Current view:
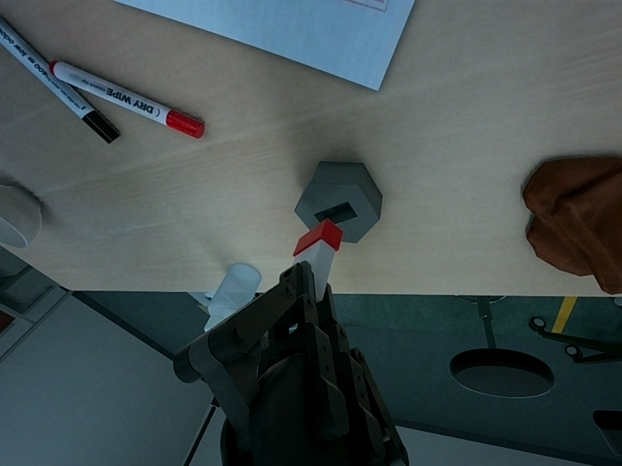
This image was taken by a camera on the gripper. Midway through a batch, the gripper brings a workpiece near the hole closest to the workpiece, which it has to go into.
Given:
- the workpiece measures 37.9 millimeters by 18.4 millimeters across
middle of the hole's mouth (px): x=335, y=215
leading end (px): x=320, y=234
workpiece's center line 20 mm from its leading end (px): x=314, y=252
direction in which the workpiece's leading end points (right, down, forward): [0.25, -0.68, 0.69]
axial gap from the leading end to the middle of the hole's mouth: 38 mm
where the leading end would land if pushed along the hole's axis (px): x=329, y=206
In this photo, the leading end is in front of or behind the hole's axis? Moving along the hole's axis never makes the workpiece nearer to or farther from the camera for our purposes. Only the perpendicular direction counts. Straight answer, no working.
in front
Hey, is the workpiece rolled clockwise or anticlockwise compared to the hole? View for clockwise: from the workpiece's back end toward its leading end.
anticlockwise
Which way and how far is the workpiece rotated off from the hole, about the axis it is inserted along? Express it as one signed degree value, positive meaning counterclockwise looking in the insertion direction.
+15.4°
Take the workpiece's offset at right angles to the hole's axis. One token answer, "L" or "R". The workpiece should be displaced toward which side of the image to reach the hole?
R
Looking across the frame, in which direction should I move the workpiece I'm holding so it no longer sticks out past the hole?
To the right.
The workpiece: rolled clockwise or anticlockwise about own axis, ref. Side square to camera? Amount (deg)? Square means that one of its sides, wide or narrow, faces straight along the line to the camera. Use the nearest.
27.8° clockwise
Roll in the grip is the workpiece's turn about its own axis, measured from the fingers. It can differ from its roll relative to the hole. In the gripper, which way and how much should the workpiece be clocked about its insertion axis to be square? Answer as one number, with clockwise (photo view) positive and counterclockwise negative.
12.2°
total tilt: 0.7°
